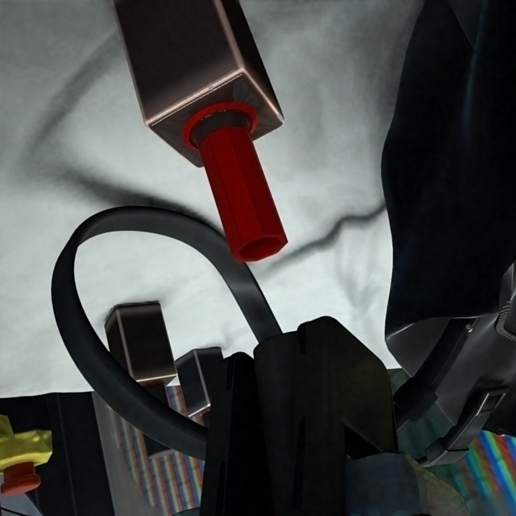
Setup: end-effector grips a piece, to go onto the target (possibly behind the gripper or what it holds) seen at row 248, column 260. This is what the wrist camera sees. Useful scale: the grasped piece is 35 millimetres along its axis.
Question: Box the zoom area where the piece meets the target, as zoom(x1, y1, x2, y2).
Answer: zoom(190, 190, 400, 400)
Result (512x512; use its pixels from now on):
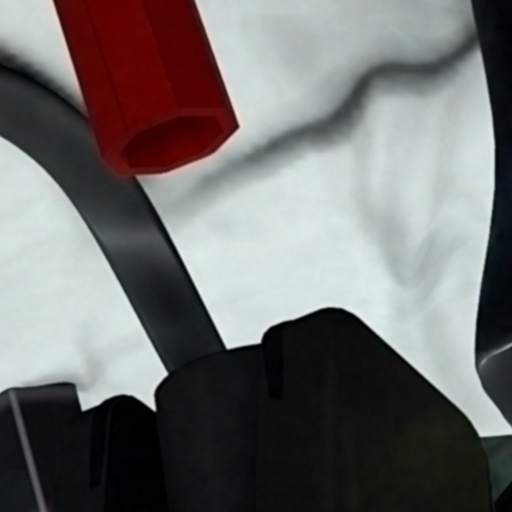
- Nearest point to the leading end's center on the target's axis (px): (251, 382)
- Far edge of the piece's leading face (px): (264, 410)
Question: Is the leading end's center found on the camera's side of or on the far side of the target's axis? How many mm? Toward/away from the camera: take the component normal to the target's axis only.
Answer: Camera's side, 1 mm
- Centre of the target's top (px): (171, 142)
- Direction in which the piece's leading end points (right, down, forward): [-0.13, -0.87, 0.47]
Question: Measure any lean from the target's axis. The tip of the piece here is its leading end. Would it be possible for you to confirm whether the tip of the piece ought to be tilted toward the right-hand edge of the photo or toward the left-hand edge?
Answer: It ought to be tilted toward the left-hand edge.
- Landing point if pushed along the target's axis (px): (174, 138)
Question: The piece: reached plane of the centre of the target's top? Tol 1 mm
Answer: No
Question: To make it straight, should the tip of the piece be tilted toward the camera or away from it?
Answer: The tip should be tilted 5° toward the camera.
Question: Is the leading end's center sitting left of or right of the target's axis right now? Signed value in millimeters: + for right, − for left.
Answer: 0
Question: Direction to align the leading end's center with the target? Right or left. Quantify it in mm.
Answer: 0 mm
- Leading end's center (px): (255, 379)
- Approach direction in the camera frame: [-0.29, -0.87, 0.39]
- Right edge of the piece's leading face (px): (357, 360)
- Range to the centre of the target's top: 13.3 cm
